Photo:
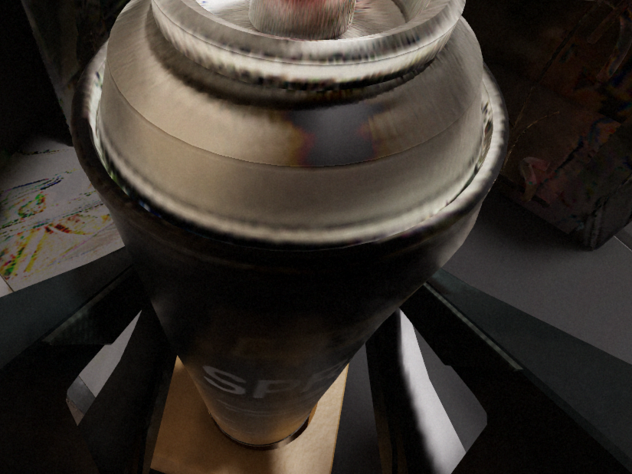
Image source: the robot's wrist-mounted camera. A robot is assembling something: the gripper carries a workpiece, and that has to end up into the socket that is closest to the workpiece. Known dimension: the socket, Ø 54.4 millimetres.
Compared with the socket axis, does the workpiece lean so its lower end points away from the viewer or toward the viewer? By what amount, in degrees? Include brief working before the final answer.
Lower end at (261, 381)
50 mm back along its center line: (264, 350)
If it were straight, that would be at (265, 335)
The difference has a component of 15.0 px toward the viewer
At about 2.61 px/mm, that's 15.0 / 2.61 = 5.7 mm
Its rear end leans asin(5.7 / 50) = 7° that way, so its lower end points away from the viewer
So: 7° away
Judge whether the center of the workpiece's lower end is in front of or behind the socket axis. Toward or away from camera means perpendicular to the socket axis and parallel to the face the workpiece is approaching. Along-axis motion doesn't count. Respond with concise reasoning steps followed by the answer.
Lower end at (261, 381), socket at (262, 385)
Gap along the axis ≈ 2.8 mm
Pushed straight in, it lands at (260, 383)
Its miss has a component of 1.7 px away from the viewer
Scale that way ≈ 2.16 px/mm
Offset = 1.7 / 2.16 = 0.8 mm
So: Behind
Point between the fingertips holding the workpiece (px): (276, 247)
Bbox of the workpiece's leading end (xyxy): [204, 326, 316, 446]
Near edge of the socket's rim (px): (255, 450)
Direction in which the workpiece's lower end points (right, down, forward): [-0.06, 0.55, 0.83]
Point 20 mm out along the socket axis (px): (264, 370)
